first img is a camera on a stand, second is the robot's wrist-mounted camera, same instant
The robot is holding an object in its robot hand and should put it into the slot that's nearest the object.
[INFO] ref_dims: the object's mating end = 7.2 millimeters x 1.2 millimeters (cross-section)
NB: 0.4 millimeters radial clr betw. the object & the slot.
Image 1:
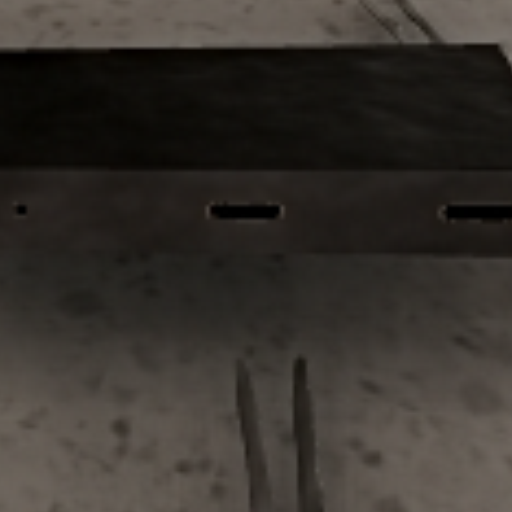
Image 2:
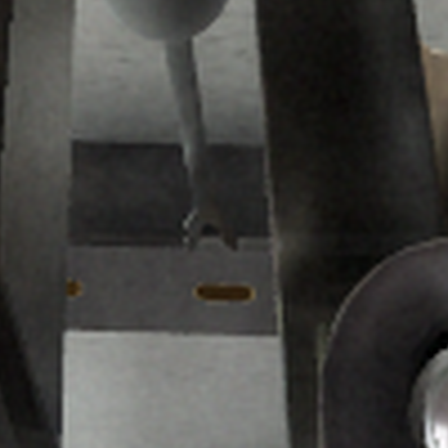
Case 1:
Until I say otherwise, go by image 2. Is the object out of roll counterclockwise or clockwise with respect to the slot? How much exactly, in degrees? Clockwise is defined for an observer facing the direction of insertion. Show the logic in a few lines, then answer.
Across its leading end, its midline runs from [187, 248] to [237, 247]
Matched to the slot, that would run from [187, 247] to [237, 248]
So it's rolled about 2° counterclockwise
Answer: 2° counterclockwise
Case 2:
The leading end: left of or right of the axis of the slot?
left
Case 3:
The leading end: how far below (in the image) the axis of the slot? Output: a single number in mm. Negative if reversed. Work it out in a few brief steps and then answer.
Leading end at [212, 248], slot at [224, 292]
Gap along the axis ≈ 18.2 mm
Pushed straight in, it lands at [212, 241]
Its miss has a component of 51.8 px up in the image
Scale that way ≈ 7.87 px/mm
Offset = 51.8 / 7.87 = 6.6 mm
Answer: -6.6
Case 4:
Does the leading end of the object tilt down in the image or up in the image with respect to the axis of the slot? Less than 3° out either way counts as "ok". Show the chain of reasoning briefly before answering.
Leading end at [212, 248]
50 mm back along its center line: [202, 188]
If it were straight, that would be at [211, 273]
The difference has a component of 84.8 px up in the image
At about 9.78 px/mm, that's 84.8 / 9.78 = 8.7 mm
Its tail end leans asin(8.7 / 50) = 10° that way, so its leading end points down in the image
Answer: down
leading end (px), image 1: [269, 359]
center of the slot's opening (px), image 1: [244, 211]
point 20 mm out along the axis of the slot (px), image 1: [255, 314]
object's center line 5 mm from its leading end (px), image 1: [274, 397]
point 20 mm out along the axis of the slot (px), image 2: [224, 304]
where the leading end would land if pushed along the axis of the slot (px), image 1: [258, 261]
